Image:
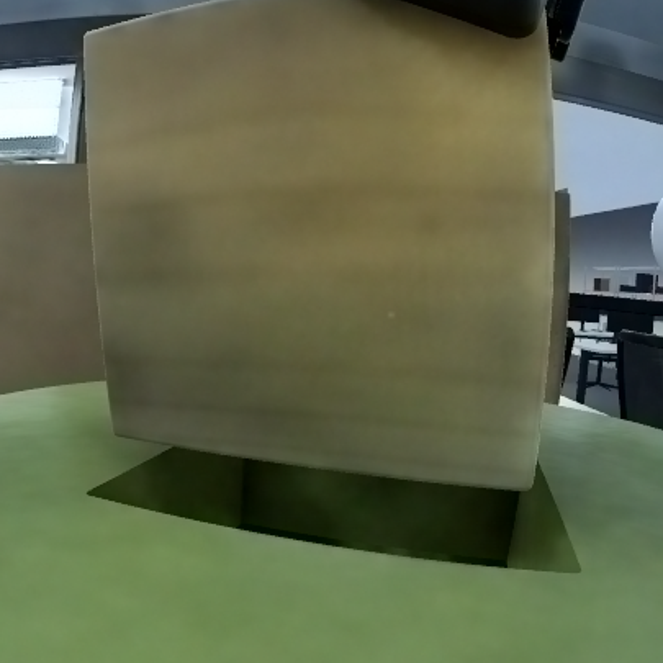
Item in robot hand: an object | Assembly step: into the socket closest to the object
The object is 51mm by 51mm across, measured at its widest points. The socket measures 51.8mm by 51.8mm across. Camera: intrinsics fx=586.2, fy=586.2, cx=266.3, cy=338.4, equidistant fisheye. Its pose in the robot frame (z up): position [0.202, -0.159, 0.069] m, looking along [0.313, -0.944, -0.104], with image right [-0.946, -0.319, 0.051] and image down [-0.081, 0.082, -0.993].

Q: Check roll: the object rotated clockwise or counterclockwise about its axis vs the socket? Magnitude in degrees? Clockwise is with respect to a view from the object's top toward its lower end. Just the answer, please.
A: clockwise, 4.3 deg

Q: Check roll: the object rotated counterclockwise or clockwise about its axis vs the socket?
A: clockwise

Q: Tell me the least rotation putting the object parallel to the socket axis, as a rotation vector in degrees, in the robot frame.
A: [9, -2, 0]

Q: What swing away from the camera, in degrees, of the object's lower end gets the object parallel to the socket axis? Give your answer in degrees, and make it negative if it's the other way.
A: -8.7

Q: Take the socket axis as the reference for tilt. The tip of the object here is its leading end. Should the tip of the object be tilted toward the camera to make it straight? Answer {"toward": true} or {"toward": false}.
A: {"toward": true}

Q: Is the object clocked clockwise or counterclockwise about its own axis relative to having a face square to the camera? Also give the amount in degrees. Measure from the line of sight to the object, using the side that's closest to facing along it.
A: clockwise, 14.6 deg

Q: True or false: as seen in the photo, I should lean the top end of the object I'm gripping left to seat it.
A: False

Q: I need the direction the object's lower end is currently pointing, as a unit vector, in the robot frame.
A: [-0.04, -0.16, -0.99]

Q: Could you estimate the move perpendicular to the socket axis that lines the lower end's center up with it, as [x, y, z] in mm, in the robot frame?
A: [-2.7, 9.0, 0.0]

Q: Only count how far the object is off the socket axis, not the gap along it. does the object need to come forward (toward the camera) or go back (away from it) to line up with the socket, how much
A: forward, 9 mm

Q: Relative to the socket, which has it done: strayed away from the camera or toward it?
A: away

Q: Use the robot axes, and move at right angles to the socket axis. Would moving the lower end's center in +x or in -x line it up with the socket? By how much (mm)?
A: -x, 3 mm
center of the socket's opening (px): [358, 465]
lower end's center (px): [355, 394]
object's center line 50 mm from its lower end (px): [347, 48]
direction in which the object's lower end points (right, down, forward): [0.04, 0.97, 0.24]
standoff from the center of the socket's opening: 8 mm
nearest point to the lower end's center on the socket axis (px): [363, 408]
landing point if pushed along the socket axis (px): [351, 445]
